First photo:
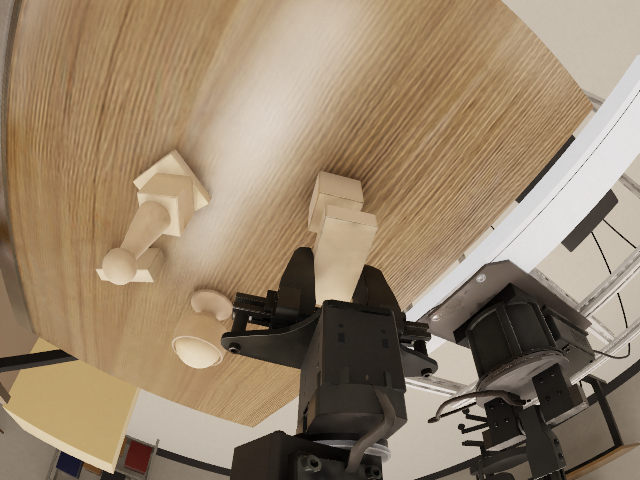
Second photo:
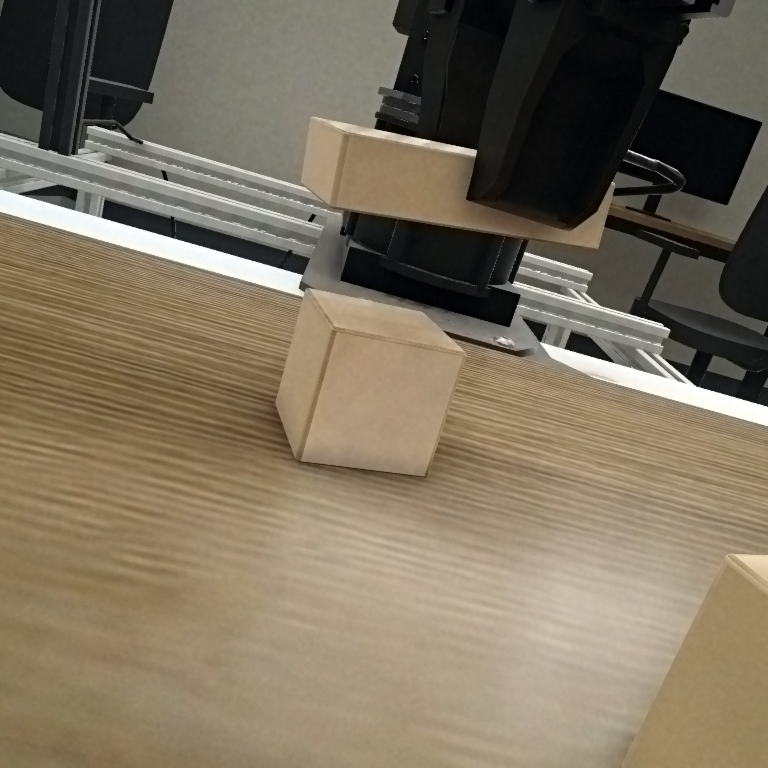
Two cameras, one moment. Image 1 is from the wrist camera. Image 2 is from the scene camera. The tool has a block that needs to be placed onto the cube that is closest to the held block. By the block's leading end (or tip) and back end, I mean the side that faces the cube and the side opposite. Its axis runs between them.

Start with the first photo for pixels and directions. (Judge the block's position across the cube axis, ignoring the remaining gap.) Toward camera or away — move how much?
9.7 mm toward the camera.
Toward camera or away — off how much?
9.7 mm away from the camera.
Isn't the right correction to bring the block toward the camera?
Yes
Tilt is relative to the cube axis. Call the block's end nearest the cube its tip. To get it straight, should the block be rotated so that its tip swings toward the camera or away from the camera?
Toward the camera
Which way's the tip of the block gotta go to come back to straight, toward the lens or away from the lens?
Toward
